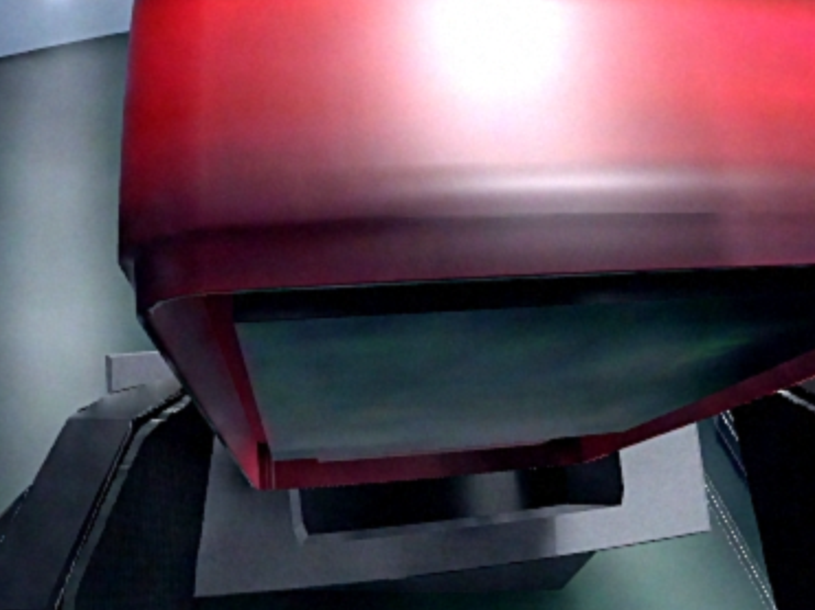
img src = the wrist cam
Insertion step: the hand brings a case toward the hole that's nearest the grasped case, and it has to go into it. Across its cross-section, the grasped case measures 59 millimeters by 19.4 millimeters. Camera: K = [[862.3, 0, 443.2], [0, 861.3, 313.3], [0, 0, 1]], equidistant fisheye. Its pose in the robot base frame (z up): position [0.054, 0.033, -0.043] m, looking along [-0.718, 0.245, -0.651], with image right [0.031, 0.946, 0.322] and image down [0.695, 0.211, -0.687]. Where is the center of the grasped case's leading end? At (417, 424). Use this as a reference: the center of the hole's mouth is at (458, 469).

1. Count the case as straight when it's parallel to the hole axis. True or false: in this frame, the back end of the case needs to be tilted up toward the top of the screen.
False
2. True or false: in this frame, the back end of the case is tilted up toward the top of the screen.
True
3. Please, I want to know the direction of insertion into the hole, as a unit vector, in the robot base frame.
[-0.56, 0.17, -0.81]
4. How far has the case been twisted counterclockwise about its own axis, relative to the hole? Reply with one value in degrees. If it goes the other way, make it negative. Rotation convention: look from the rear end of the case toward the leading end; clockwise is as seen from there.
-1
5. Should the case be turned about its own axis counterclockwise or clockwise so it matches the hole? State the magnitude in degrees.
Counterclockwise, 1°
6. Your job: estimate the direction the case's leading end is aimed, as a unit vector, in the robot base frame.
[-0.50, 0.14, -0.86]
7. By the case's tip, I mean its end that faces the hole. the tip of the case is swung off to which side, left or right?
left
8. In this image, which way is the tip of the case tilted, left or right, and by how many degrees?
Left, 2 degrees
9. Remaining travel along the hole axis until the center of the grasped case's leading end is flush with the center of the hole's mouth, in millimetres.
Can't tell exactly when looking along the axis: about 0 to 16 mm. A look from the side would settle it.
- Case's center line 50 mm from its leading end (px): (473, 361)
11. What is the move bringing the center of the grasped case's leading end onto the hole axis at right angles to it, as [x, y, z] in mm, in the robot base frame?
[6.0, 8.8, -2.3]
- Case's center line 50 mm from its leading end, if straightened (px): (456, 389)
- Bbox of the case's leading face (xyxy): [250, 360, 578, 491]
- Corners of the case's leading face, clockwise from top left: (250, 380), (565, 360), (578, 464), (257, 491)
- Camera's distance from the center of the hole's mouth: 15.5 cm
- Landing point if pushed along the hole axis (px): (415, 426)
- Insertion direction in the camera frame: [-0.12, 0.21, 0.97]
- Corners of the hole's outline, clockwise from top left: (282, 427), (611, 392), (626, 504), (295, 546)
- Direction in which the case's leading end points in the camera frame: [-0.16, 0.27, 0.95]
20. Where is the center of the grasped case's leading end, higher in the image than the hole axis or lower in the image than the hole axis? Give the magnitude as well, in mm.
Higher, 8 mm
